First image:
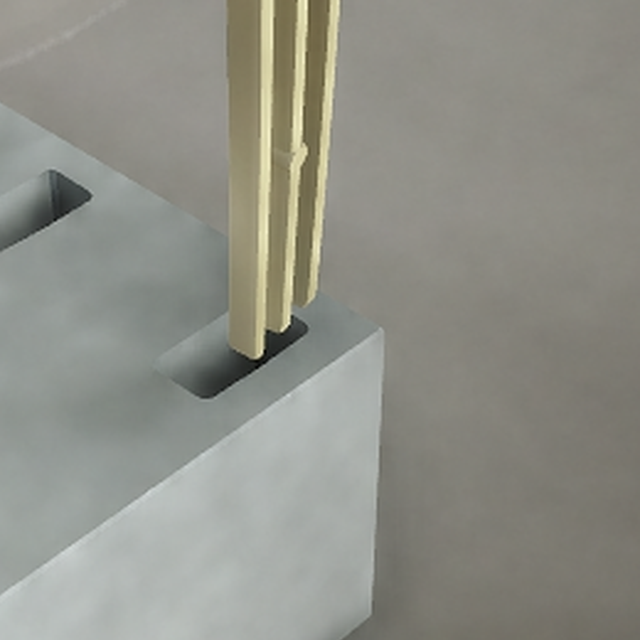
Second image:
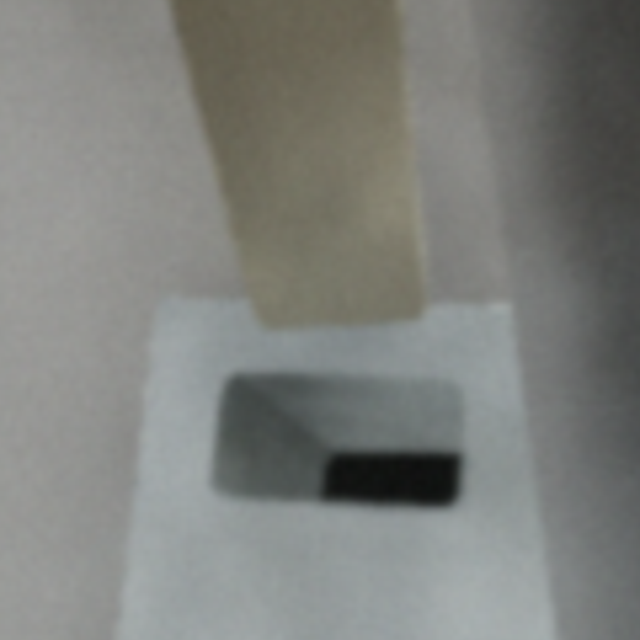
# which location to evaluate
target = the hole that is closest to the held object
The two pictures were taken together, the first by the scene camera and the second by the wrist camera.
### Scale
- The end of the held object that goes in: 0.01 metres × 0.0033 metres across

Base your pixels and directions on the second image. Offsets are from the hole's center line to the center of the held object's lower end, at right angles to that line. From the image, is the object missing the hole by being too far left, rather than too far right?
No
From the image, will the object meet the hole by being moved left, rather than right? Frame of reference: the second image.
Yes
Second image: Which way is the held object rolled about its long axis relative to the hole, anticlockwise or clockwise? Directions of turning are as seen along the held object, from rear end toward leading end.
Anticlockwise
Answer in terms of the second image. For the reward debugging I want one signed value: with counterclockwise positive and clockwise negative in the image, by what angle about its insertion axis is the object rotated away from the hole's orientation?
8°
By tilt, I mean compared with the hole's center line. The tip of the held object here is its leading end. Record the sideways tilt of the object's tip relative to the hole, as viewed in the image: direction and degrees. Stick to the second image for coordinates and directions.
Left, 9°
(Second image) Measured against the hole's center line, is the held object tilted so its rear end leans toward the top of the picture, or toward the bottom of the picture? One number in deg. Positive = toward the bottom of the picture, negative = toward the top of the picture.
-9
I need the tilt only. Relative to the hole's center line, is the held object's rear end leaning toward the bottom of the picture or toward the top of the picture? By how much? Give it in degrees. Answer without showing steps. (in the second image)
9° up
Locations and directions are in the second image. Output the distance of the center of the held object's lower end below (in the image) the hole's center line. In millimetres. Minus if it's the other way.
-6
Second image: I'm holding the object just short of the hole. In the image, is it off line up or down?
up
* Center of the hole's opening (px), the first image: (232, 346)
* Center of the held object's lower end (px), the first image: (272, 323)
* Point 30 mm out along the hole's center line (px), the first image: (225, 72)
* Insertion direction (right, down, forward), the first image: [0.07, 0.77, 0.63]
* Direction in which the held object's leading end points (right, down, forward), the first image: [0.05, 0.61, 0.79]
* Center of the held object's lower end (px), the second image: (342, 301)
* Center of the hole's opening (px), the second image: (338, 438)
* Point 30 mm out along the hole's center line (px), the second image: (197, 325)
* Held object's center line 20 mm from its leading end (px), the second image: (314, 146)
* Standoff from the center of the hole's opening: 8 mm
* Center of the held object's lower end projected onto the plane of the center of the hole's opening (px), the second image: (371, 330)
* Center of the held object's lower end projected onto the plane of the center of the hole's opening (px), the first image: (273, 386)
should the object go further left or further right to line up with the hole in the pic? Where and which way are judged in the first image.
further left
